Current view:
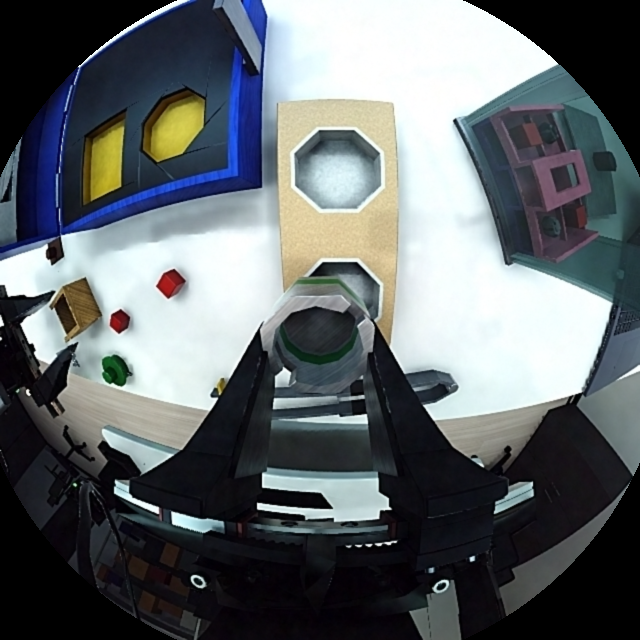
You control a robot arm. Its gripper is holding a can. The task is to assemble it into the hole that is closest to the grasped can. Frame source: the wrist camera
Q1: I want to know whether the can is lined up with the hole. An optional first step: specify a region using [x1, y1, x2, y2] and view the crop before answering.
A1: [190, 190, 410, 410]
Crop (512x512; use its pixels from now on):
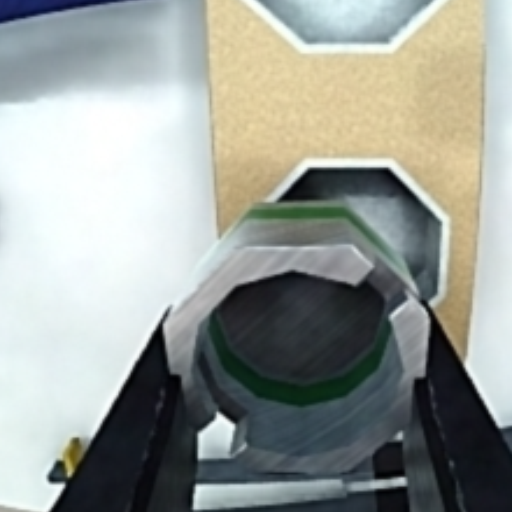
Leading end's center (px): (301, 299)
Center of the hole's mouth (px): (348, 259)
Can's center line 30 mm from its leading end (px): (296, 372)
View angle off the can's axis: 23°
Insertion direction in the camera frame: [0.03, -0.39, 0.92]
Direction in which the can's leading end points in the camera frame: [0.02, -0.39, 0.92]
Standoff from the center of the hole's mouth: 18 mm
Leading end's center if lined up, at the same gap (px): (352, 286)
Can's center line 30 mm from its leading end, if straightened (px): (294, 372)
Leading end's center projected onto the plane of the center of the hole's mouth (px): (304, 270)
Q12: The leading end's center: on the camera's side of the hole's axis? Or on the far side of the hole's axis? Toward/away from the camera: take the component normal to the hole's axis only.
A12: Far side
